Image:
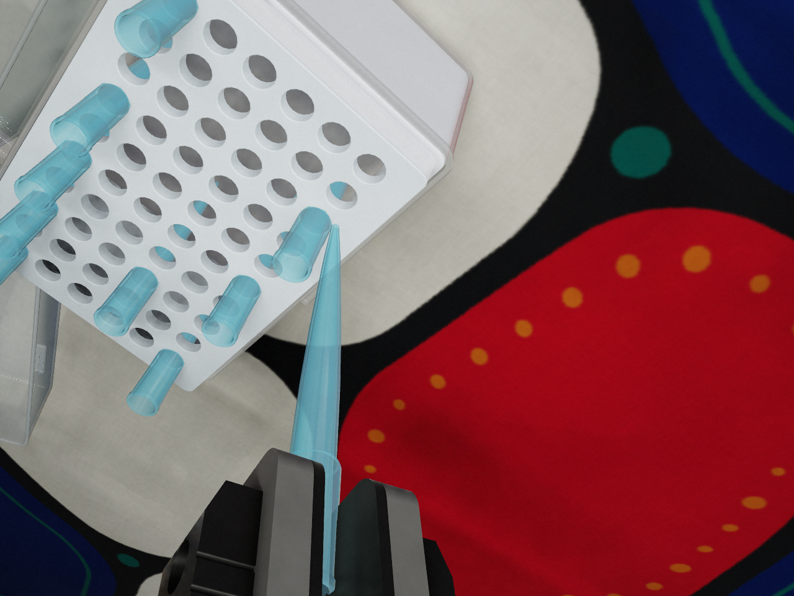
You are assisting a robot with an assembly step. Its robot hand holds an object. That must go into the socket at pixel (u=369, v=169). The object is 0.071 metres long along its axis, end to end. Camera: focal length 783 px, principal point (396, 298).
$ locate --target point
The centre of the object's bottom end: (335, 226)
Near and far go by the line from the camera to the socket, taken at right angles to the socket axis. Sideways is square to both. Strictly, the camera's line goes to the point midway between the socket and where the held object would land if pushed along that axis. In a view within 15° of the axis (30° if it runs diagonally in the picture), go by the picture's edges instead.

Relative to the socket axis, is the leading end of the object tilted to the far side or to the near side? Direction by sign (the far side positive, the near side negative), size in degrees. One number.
-4

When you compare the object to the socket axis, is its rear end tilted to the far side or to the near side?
far side

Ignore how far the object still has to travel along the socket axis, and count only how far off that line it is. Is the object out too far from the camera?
No

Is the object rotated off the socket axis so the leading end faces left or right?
left

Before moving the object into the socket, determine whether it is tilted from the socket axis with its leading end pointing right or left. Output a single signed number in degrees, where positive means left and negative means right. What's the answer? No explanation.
+14
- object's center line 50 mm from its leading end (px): (313, 452)
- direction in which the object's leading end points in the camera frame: [0.01, -0.74, 0.67]
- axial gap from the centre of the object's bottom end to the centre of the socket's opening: 31.0 mm
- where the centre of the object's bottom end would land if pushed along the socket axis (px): (372, 151)
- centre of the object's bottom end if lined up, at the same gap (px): (332, 246)
